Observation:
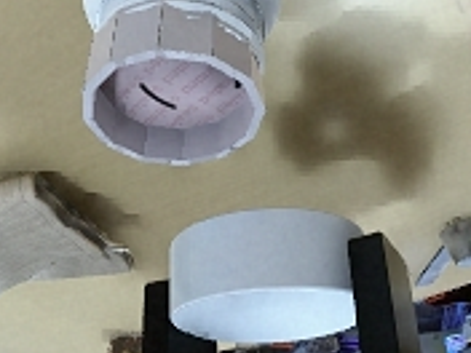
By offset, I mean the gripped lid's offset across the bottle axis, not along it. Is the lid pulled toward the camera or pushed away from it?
pushed

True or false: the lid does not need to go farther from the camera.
True

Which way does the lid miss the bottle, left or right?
right
